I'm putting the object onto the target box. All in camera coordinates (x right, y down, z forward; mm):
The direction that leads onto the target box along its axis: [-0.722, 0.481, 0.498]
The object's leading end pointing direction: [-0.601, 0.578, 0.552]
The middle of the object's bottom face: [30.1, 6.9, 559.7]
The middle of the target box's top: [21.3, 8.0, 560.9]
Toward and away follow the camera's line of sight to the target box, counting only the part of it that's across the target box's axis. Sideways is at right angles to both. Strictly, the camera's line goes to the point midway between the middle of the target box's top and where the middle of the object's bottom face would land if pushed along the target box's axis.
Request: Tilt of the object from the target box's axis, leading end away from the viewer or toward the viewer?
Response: Away
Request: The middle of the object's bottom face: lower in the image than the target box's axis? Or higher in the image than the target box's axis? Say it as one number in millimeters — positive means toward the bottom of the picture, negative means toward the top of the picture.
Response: 3.8
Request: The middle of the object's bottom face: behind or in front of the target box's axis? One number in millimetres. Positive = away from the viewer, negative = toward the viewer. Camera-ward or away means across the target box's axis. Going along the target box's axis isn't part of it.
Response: 3.1
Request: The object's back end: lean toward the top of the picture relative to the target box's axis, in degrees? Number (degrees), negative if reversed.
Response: 8
